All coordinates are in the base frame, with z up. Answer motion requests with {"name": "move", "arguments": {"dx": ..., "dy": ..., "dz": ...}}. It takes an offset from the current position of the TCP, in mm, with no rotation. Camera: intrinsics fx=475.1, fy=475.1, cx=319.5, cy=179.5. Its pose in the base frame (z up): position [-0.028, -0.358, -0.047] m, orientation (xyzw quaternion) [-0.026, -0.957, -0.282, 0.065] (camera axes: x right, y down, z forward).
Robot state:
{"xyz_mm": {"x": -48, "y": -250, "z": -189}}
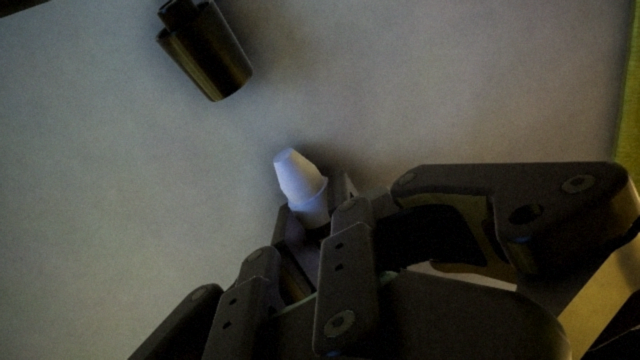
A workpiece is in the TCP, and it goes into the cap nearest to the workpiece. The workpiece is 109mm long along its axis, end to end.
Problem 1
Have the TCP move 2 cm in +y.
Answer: {"name": "move", "arguments": {"dx": 0, "dy": 20, "dz": 0}}
